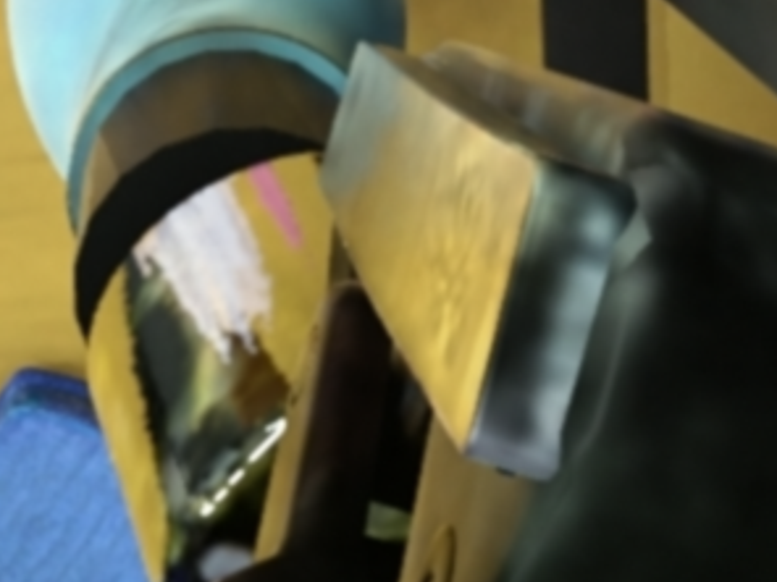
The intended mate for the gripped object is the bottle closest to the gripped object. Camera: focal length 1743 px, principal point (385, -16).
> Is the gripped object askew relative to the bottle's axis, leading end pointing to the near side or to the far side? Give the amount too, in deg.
18° to the near side
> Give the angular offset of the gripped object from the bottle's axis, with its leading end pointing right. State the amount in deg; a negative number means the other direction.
-11
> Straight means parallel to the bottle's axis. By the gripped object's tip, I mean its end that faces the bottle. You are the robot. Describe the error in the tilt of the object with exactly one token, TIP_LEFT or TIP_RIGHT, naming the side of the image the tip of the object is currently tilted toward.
TIP_LEFT
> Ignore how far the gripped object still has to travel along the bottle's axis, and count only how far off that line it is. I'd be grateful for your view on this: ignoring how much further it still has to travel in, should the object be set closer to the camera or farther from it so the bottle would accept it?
farther
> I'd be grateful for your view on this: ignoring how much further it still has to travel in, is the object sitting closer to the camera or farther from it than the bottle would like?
closer
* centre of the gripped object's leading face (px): (292, 324)
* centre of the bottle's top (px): (241, 285)
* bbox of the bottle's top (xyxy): [72, 126, 407, 437]
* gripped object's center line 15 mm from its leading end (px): (344, 432)
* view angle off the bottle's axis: 23°
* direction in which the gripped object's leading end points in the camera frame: [-0.35, -0.47, 0.81]
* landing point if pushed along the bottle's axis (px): (283, 272)
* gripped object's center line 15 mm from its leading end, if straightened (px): (305, 397)
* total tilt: 21°
